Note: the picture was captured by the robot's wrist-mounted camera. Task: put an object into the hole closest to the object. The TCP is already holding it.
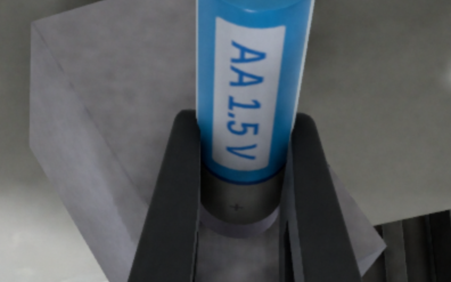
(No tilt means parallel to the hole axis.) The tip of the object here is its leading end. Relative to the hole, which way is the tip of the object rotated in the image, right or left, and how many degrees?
Right, 10 degrees
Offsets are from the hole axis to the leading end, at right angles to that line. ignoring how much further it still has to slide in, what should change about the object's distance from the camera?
make it farther
